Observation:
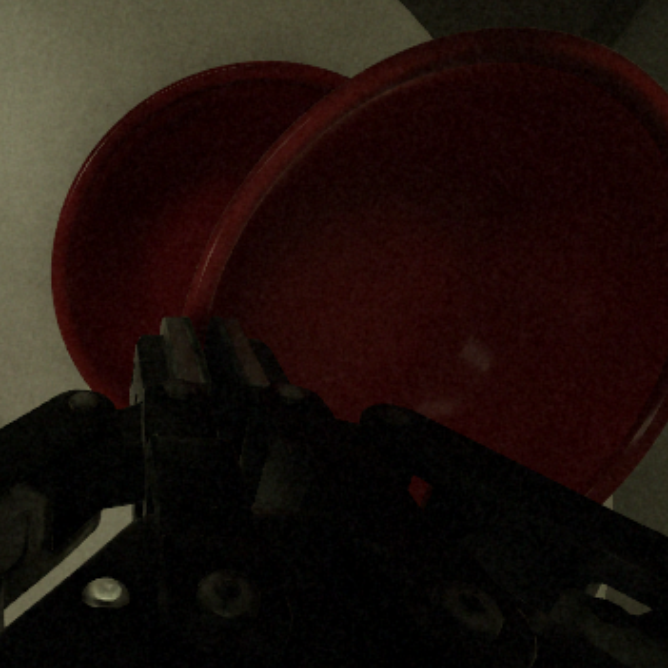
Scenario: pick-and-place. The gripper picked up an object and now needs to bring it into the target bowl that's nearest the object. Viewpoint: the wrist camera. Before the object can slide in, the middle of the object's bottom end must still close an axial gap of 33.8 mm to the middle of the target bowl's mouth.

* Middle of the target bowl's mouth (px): [250, 280]
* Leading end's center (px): [349, 305]
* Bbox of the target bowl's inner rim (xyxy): [61, 73, 448, 452]
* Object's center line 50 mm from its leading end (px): [443, 348]
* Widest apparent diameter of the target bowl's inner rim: 395 px
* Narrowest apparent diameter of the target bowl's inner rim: 368 px
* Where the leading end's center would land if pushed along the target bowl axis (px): [323, 286]
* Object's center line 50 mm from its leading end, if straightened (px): [402, 346]
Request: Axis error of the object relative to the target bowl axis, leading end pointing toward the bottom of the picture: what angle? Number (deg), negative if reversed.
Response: -1
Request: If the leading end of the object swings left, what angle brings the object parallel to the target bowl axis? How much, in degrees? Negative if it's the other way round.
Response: -14
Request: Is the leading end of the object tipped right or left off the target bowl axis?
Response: Left
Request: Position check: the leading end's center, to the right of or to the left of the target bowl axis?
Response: Right
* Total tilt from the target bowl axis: 14°
